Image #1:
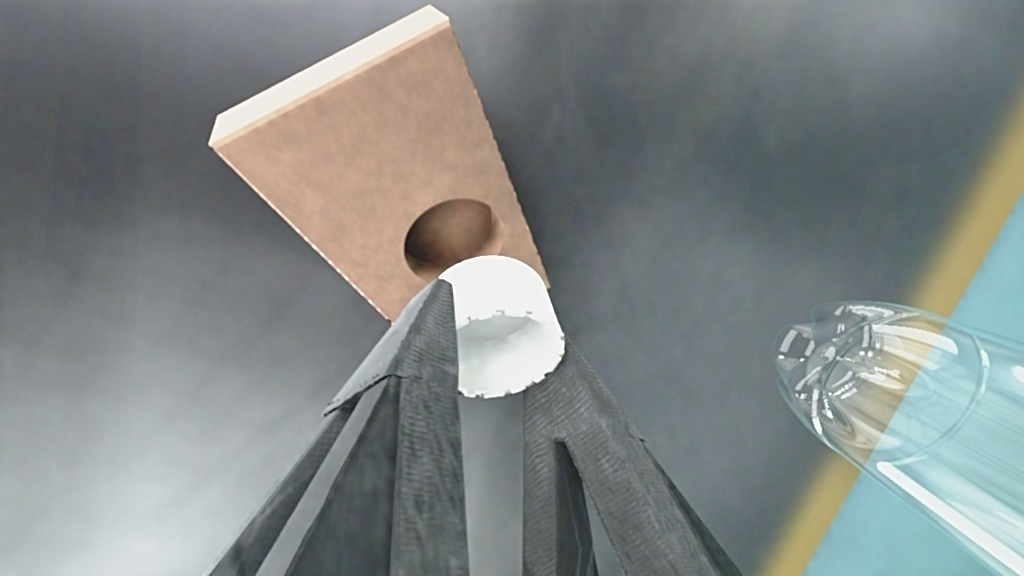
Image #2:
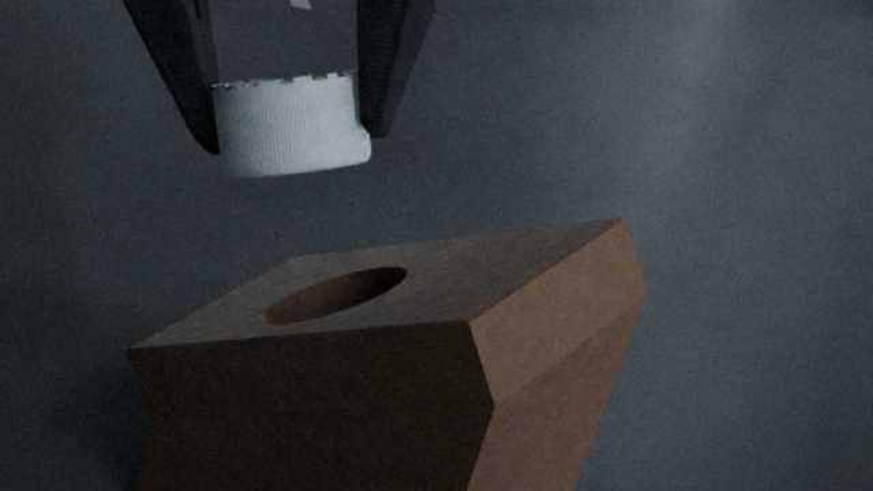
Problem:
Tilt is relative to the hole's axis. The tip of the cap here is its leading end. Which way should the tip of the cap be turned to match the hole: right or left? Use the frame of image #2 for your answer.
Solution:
Right
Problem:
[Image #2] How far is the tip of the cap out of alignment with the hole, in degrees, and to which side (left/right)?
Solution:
12 degrees, left
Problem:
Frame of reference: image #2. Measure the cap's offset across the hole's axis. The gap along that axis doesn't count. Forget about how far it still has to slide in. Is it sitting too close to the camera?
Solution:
Yes
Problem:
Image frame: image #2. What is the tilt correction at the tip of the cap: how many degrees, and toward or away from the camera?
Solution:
5° away from the camera
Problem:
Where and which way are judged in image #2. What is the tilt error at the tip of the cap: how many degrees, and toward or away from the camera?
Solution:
5° toward the camera
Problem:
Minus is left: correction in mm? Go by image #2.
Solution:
-0.9 mm
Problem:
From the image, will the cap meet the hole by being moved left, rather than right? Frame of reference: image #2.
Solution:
Yes
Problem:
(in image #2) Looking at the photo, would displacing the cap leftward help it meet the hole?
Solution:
Yes
